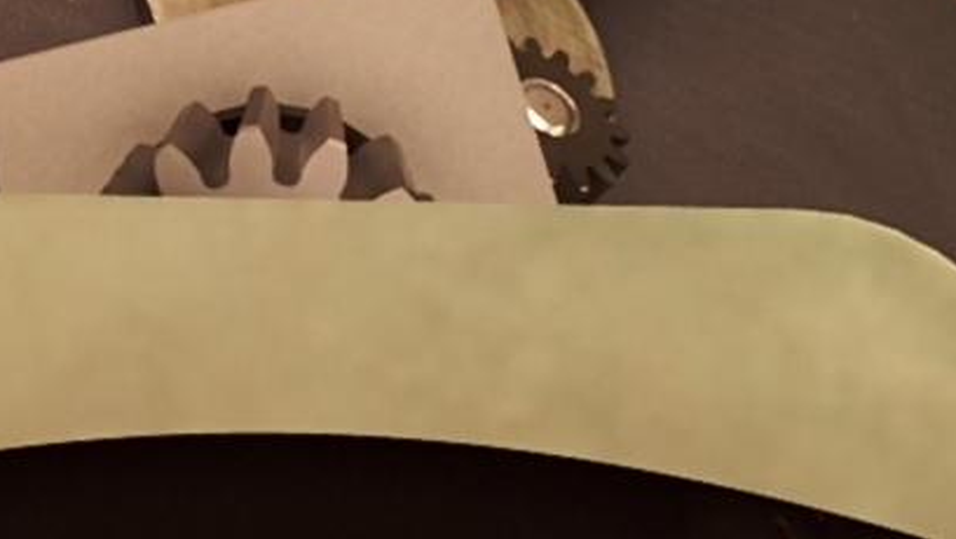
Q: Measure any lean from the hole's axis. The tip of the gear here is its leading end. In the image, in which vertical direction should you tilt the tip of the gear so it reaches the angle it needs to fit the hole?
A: Down

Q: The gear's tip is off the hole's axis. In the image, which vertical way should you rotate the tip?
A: Down

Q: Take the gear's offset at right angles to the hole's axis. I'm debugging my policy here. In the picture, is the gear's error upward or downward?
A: Upward
